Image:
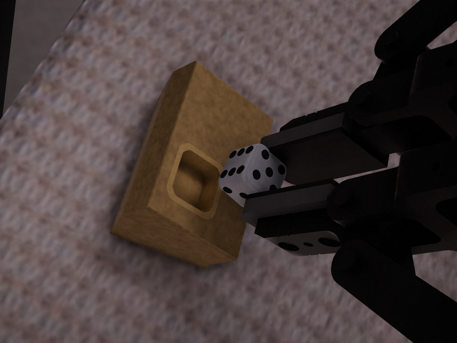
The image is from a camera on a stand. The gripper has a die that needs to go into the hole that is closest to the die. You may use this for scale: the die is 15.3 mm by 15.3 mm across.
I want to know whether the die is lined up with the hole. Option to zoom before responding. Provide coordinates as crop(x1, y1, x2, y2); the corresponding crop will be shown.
crop(140, 90, 330, 280)
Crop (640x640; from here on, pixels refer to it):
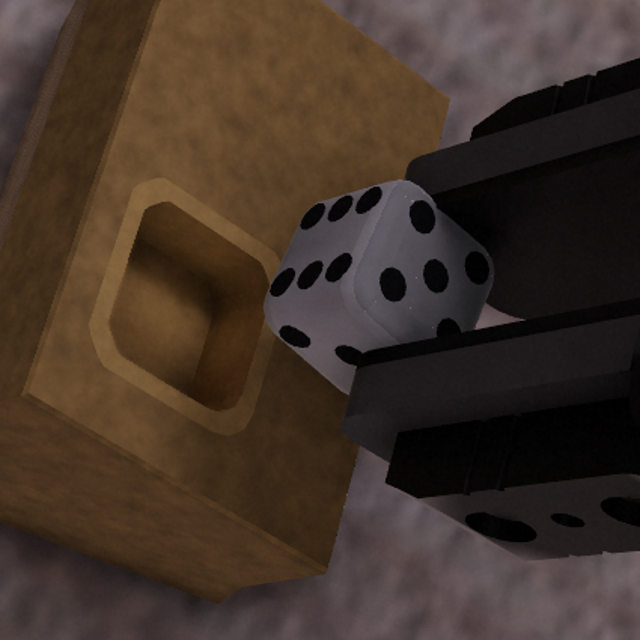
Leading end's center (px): (325, 303)
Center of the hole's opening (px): (192, 307)
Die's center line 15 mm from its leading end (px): (433, 276)
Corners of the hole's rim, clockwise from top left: (151, 189), (277, 273), (233, 424), (101, 343)
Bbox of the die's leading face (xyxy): [245, 198, 401, 408]
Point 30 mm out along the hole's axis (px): (403, 245)
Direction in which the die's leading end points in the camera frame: [-0.65, 0.17, 0.74]
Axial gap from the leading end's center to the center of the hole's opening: 14 mm
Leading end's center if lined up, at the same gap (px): (283, 280)
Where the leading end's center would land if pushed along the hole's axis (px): (234, 328)
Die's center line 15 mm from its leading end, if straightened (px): (435, 273)

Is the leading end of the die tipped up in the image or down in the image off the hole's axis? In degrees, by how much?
Up, 1°

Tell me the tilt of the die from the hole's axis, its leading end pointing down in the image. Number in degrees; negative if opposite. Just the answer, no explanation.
-1

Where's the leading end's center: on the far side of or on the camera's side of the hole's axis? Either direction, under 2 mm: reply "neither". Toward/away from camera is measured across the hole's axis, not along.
Far side

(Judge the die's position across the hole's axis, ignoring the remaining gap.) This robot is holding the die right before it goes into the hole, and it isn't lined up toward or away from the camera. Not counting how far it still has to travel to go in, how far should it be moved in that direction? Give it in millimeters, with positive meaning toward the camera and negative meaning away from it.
+5 mm

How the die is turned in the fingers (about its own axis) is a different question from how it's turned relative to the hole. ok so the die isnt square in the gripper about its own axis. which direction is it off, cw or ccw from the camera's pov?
cw

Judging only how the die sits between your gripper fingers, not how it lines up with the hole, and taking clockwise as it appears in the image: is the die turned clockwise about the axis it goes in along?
Yes

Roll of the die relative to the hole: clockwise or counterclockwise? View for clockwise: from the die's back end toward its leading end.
Clockwise

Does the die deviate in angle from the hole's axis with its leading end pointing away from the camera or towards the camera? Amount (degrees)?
Away, 1°
